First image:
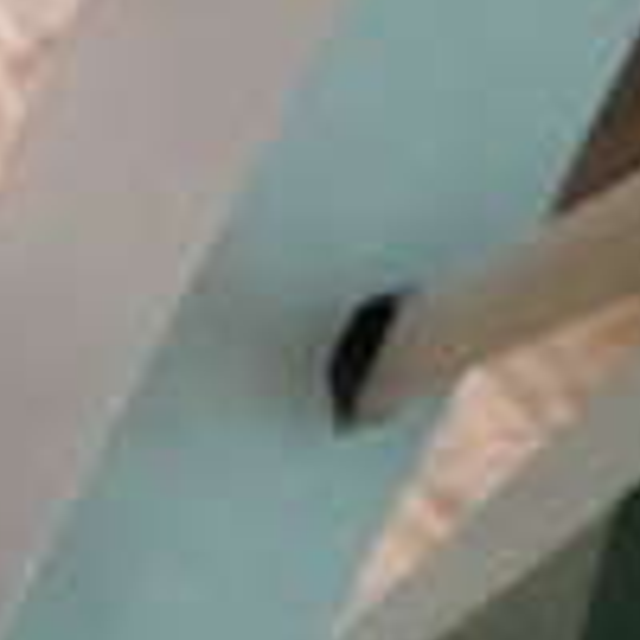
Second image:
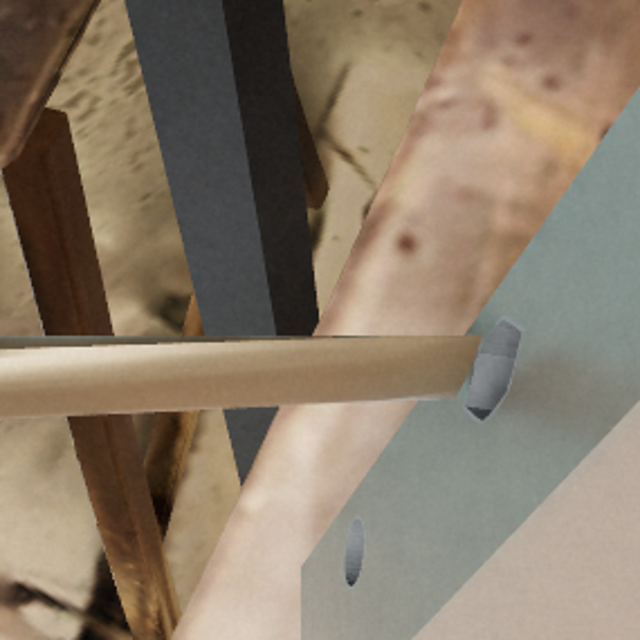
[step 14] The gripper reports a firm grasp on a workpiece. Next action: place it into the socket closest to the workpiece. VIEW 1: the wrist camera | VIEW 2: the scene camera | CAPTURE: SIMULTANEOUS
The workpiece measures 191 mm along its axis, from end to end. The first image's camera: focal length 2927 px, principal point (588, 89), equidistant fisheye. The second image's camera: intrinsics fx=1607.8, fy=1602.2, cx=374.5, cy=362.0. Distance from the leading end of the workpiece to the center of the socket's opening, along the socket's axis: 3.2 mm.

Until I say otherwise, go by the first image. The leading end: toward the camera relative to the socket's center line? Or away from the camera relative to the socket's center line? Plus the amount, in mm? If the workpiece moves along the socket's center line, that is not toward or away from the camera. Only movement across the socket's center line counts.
Toward, 1.8 mm

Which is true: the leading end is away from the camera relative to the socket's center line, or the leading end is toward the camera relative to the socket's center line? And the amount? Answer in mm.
Toward, 1.8 mm

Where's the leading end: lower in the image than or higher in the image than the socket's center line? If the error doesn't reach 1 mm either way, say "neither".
neither

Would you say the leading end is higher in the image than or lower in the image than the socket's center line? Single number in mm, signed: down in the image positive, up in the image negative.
0.7

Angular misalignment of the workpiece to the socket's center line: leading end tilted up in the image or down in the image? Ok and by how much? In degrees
Down, 10 degrees

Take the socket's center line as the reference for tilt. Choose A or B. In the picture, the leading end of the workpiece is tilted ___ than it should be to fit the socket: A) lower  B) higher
A
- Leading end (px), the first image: (376, 367)
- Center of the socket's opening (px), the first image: (377, 359)
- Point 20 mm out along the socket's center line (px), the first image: (487, 347)
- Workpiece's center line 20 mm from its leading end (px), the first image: (483, 313)
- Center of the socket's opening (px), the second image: (492, 370)
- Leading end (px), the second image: (468, 367)
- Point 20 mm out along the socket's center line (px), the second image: (299, 343)
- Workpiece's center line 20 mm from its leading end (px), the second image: (266, 372)
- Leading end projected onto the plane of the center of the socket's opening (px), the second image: (498, 372)
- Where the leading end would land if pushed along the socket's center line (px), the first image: (360, 369)

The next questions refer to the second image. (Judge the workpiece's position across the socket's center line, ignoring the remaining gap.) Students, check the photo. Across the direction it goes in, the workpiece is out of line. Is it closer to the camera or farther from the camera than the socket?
Closer

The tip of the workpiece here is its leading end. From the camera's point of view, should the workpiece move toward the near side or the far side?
Toward the far side.
